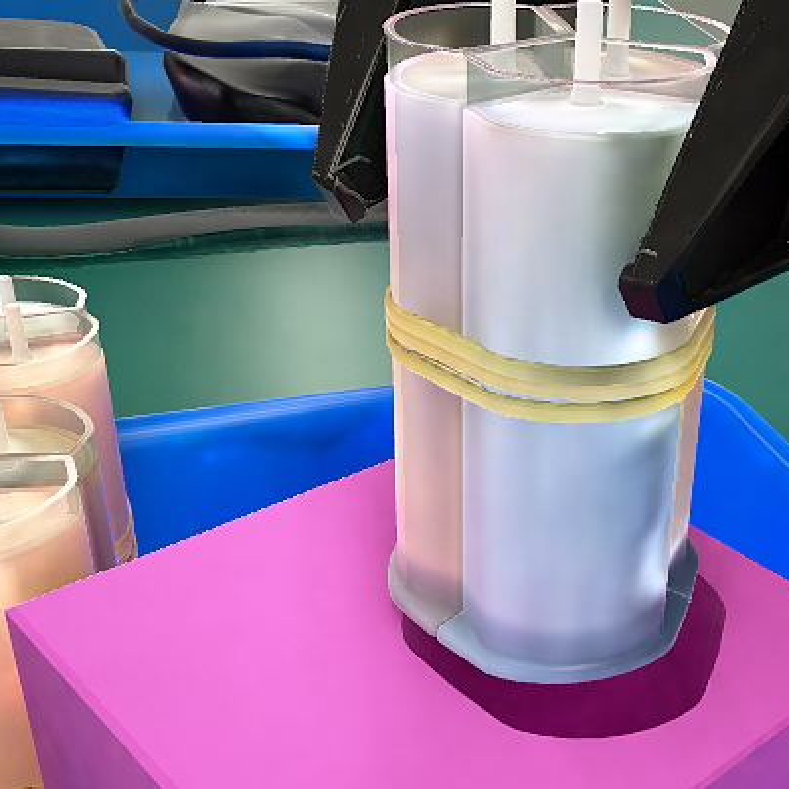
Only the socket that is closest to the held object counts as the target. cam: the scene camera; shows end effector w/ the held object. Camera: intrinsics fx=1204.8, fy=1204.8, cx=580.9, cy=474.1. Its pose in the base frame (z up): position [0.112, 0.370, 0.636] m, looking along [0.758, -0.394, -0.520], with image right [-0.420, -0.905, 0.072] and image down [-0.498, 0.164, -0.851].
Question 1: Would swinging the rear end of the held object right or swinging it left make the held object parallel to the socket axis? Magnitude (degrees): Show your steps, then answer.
Lower end at [547, 578]
50 mm back along its center line: [564, 177]
If it were straight, that would be at [576, 177]
The difference has a component of 11.7 px left
At about 9.97 px/mm, that's 11.7 / 9.97 = 1.2 mm
Its rear end leans asin(1.2 / 50) = 1° that way, so its lower end points right
=> Right, 1°
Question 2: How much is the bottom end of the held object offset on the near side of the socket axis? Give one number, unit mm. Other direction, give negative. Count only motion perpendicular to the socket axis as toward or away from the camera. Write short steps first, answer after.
Lower end at [547, 578], socket at [569, 620]
Gap along the axis ≈ 1.5 mm
Pushed straight in, it lands at [547, 587]
Its miss has a component of 31.2 px to the far side
Scale that way ≈ 5.08 px/mm
Offset = 31.2 / 5.08 = 6.1 mm
=> -6.1
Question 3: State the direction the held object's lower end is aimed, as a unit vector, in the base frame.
[0.00, -0.03, -1.00]
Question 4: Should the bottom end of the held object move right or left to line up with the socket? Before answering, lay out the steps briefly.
Lower end at [547, 578], socket at [569, 620]
Gap along the axis ≈ 1.5 mm
Pushed straight in, it lands at [547, 587]
Its miss has a component of 24.6 px left
Scale that way ≈ 8.3 px/mm
Offset = 24.6 / 8.3 = 3.0 mm
=> Right
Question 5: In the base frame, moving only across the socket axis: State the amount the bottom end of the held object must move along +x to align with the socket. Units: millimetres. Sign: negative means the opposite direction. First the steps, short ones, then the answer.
Move right ≈ 3.0 mm, along [-0.45, -0.89, 0.00]
Move to the far side ≈ -6.1 mm, along [0.89, -0.45, 0.00]
x: 3.0 × -0.45 + -6.1 × 0.89 = -6.8 mm
=> -6.8
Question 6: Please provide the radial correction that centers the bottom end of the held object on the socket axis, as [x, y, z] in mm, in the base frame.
[-6.8, 0.1, 0.0]
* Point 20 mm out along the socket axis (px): [581, 477]
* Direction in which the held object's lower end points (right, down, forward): [-0.05, 0.85, 0.53]
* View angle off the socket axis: 52°
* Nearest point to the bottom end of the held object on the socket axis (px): [570, 611]
